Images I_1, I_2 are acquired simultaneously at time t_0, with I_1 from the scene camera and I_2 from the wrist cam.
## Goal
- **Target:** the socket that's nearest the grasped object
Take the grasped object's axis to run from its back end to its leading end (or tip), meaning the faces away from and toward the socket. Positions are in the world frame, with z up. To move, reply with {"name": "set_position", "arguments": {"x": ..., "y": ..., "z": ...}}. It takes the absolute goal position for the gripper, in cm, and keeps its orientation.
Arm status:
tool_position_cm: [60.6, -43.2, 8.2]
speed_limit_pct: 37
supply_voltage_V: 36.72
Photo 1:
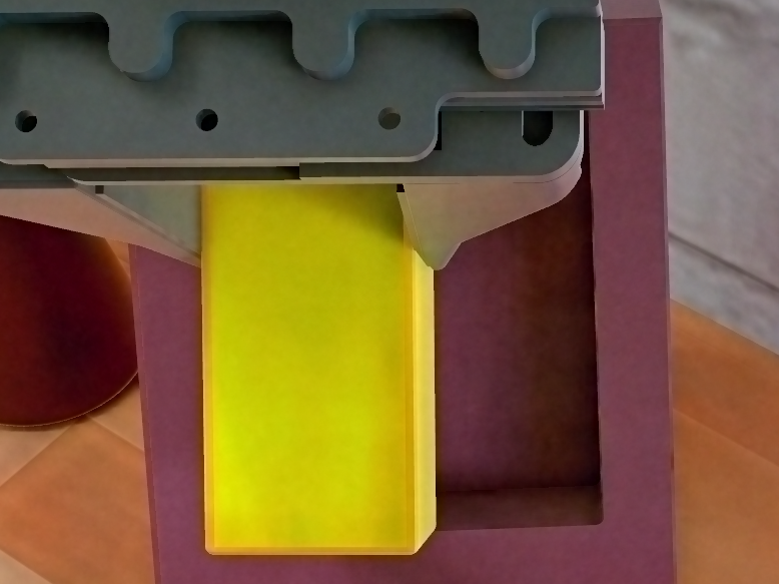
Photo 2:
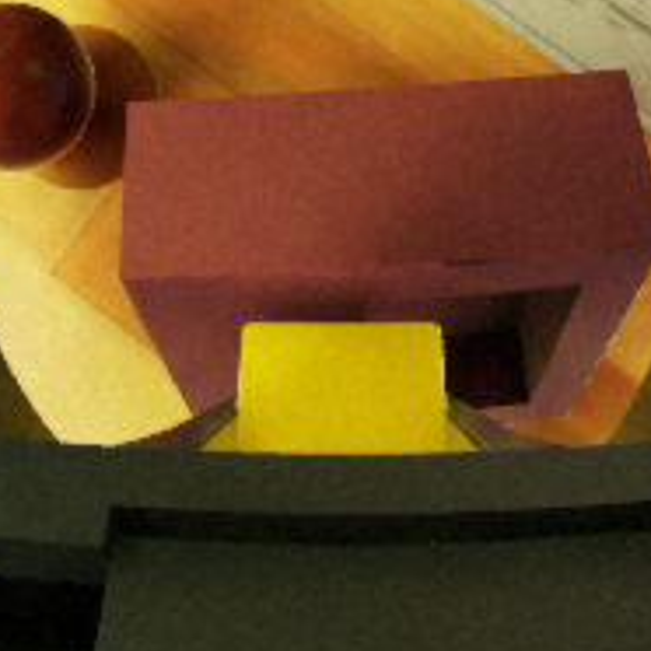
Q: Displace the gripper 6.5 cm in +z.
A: {"name": "set_position", "arguments": {"x": 60.6, "y": -43.2, "z": 14.7}}
